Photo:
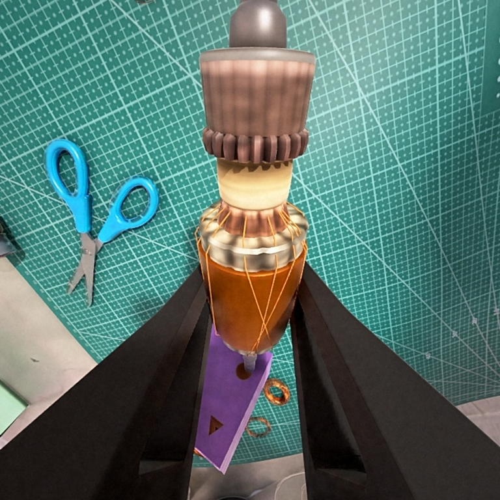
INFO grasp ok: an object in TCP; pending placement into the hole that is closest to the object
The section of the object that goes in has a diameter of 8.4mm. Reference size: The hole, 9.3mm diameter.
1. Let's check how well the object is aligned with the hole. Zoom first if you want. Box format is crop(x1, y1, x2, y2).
crop(200, 320, 300, 420)
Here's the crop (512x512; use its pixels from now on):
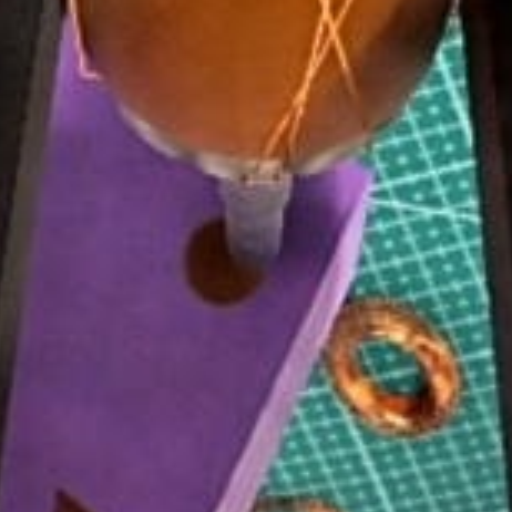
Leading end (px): (253, 243)
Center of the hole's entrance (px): (223, 260)
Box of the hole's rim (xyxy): [185, 219, 261, 303]
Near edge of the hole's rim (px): (222, 304)
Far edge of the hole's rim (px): (224, 219)
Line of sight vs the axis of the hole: 20 deg
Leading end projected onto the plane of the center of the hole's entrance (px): (253, 244)
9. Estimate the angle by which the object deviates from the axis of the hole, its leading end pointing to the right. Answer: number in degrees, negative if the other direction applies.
0
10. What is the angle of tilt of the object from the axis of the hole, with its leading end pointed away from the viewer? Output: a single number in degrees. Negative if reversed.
1
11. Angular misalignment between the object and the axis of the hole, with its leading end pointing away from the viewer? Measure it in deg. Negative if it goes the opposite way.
1
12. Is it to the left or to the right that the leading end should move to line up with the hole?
Left
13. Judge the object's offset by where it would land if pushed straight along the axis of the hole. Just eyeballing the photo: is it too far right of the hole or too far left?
It's too far right.
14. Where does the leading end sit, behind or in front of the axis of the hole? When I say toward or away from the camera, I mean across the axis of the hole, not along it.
Behind
